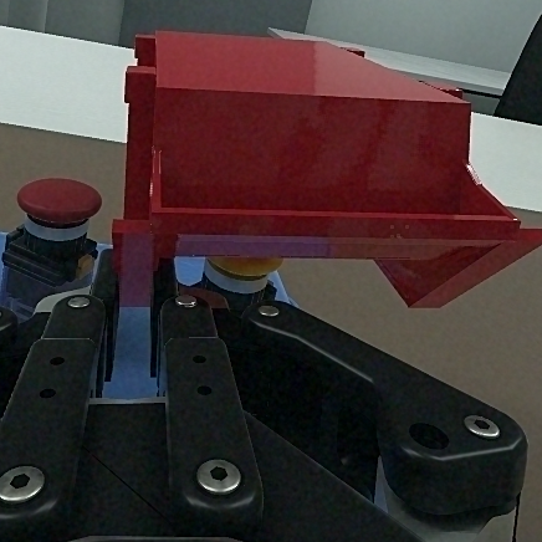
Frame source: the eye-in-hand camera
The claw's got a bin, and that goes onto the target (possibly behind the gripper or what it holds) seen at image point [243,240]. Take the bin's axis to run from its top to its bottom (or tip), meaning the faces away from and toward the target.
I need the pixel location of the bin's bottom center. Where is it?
[249, 215]
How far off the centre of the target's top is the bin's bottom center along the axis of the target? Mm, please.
11.5 mm
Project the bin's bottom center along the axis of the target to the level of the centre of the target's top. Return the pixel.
[244, 237]
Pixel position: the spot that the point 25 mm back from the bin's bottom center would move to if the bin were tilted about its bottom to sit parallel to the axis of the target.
[260, 165]
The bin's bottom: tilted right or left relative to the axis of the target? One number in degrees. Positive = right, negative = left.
7
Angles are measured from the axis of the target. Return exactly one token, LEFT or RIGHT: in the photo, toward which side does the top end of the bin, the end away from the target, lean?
LEFT
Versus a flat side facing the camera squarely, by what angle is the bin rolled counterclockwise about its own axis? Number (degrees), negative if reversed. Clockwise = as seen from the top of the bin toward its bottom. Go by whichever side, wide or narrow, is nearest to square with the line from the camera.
12
